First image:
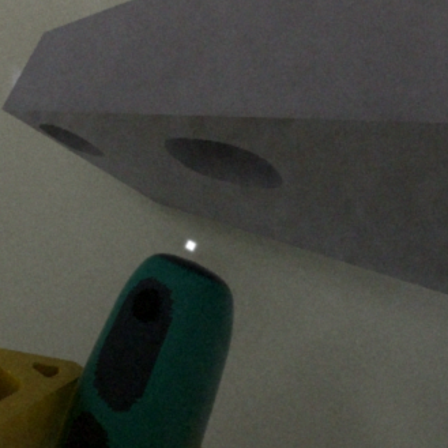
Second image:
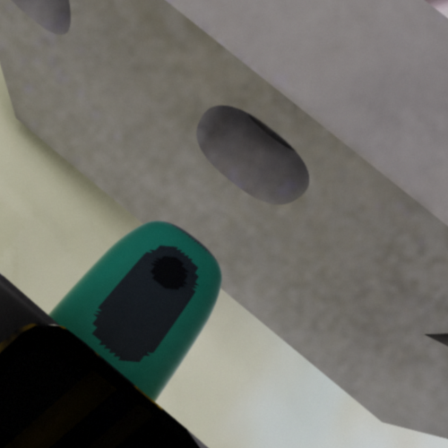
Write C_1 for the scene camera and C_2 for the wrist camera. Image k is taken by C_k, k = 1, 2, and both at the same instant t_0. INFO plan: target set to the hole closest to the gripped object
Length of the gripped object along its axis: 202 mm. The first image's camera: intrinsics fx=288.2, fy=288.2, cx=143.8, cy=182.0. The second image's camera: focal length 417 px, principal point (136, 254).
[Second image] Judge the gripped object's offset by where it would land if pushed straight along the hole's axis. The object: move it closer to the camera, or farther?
Closer

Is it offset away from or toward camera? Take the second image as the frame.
Away

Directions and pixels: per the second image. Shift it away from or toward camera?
Toward

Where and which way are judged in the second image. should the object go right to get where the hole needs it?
no

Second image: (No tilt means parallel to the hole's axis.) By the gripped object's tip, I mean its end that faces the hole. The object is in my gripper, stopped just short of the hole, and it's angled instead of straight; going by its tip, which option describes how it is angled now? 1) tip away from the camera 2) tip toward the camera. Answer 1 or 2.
1

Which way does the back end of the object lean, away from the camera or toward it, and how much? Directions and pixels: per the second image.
Toward the camera, 2 degrees.
